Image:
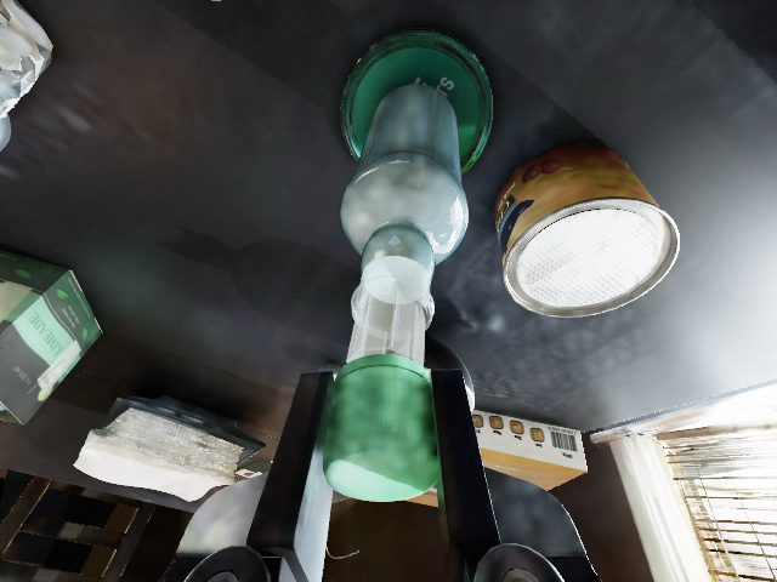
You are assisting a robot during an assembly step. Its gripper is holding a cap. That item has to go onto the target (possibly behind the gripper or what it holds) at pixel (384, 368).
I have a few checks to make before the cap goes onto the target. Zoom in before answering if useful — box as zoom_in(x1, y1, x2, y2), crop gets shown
zoom_in(250, 320, 440, 510)
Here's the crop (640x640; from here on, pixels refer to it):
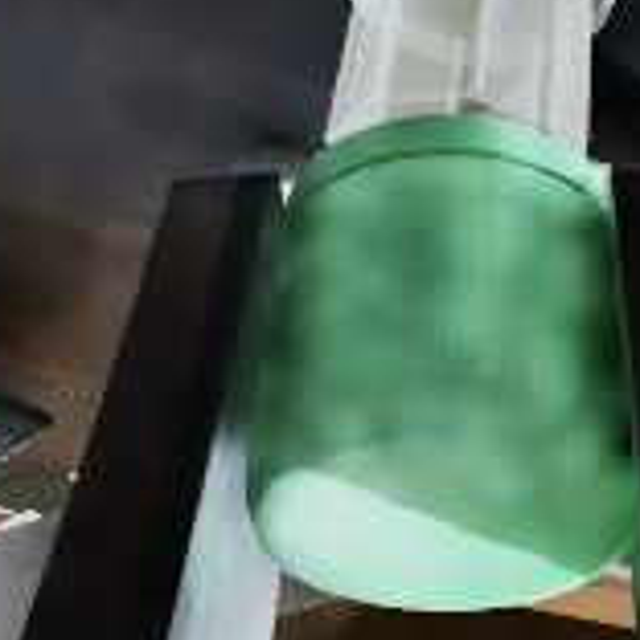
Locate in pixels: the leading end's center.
(449, 224)
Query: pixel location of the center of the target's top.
(455, 161)
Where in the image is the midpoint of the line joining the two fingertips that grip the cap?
(450, 262)
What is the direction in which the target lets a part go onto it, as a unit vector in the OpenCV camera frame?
[0.10, -0.72, 0.69]
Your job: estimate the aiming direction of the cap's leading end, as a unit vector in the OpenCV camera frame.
[0.00, -0.60, 0.80]
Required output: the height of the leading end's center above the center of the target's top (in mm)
5.1 mm
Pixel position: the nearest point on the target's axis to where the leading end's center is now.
(448, 221)
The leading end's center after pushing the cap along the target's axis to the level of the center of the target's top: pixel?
(456, 165)
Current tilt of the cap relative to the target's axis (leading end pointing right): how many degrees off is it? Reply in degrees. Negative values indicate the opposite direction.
-5
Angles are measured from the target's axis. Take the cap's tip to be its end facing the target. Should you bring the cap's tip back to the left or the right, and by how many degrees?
The right, 5°
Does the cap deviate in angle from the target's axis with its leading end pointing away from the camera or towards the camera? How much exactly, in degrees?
away, 10 degrees
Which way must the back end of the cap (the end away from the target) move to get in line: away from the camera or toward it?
Away from the camera
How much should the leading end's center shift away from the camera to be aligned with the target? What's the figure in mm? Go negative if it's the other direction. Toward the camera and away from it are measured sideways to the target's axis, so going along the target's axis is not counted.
-0.5
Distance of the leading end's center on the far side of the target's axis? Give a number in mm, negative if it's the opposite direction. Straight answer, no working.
0.5
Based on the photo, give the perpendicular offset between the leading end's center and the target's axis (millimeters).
0.5 mm
